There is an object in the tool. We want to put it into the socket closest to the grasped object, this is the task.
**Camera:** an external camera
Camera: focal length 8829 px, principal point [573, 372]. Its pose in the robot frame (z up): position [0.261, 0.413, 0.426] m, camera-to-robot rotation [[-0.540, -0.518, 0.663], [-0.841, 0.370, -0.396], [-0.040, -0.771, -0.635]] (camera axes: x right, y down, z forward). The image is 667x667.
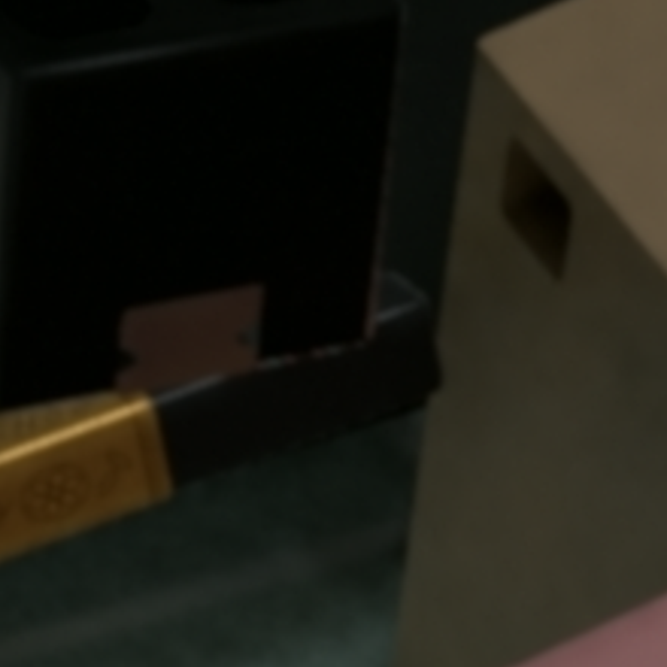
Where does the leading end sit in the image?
[422, 328]
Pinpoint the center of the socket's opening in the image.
[536, 209]
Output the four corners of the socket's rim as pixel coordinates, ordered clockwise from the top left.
[510, 128], [574, 206], [561, 289], [498, 212]
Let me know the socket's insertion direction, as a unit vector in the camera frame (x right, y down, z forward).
[0.83, -0.38, 0.41]
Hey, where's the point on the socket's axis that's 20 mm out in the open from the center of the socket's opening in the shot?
[246, 340]
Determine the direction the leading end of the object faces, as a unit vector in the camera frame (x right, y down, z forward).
[0.89, -0.34, 0.31]
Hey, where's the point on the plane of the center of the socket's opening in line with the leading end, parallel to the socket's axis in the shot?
[537, 276]
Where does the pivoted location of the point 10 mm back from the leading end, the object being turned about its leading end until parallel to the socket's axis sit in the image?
[278, 394]
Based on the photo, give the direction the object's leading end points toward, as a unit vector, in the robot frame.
[-0.10, -0.99, 0.03]
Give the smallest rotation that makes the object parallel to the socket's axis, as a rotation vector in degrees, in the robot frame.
[1, 0, 7]
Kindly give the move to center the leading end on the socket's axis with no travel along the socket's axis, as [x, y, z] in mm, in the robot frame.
[-0.3, 0.0, 5.2]
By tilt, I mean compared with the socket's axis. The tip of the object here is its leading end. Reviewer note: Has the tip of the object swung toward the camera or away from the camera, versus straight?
The tip has swung 6° toward the camera.
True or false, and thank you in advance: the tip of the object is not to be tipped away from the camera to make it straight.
False
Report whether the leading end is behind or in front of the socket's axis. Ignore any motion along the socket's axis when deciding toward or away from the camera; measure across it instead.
Behind
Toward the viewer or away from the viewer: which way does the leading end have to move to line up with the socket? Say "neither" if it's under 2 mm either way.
Toward
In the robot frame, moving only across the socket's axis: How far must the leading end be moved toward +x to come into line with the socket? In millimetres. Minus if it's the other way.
-0.3
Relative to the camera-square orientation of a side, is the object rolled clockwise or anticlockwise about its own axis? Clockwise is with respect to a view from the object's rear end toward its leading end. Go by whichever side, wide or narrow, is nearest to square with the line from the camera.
Clockwise
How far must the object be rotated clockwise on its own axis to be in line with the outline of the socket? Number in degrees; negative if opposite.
29
